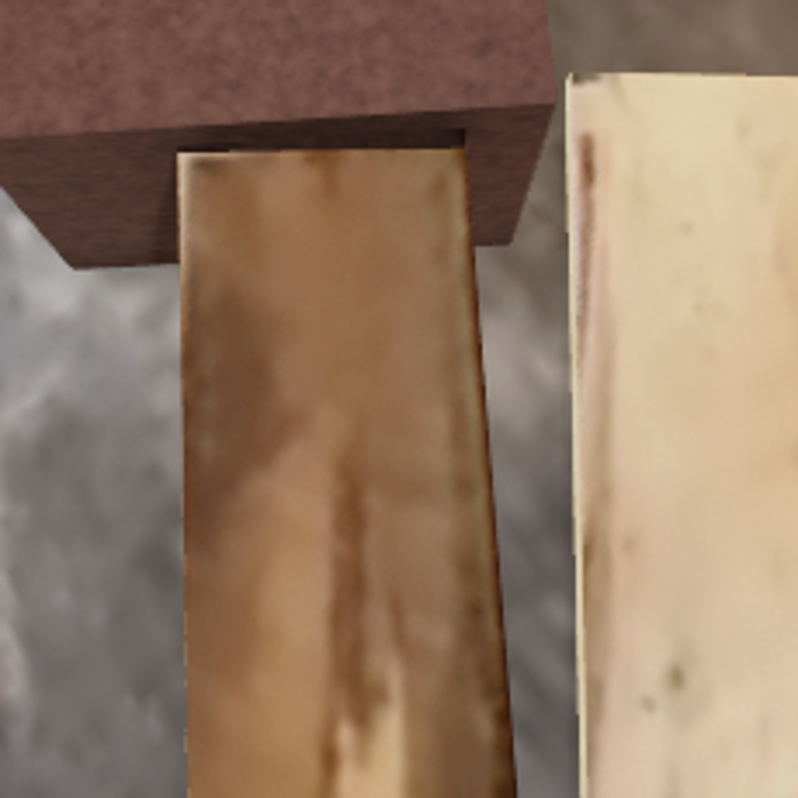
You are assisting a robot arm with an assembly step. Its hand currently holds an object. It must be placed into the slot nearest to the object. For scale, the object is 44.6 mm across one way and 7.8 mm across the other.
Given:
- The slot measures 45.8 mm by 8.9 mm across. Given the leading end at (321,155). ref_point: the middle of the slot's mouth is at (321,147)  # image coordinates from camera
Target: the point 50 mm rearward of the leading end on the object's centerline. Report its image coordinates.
(336,483)
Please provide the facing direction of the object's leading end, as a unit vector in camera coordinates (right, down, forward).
[-0.04, -0.92, 0.38]
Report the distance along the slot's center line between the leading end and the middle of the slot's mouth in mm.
2.2 mm
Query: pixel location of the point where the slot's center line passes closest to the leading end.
(322,160)
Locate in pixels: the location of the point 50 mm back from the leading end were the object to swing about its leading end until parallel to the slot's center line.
(339,483)
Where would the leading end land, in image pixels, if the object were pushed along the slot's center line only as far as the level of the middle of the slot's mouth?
(321,142)
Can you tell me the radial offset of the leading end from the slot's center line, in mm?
2.0 mm
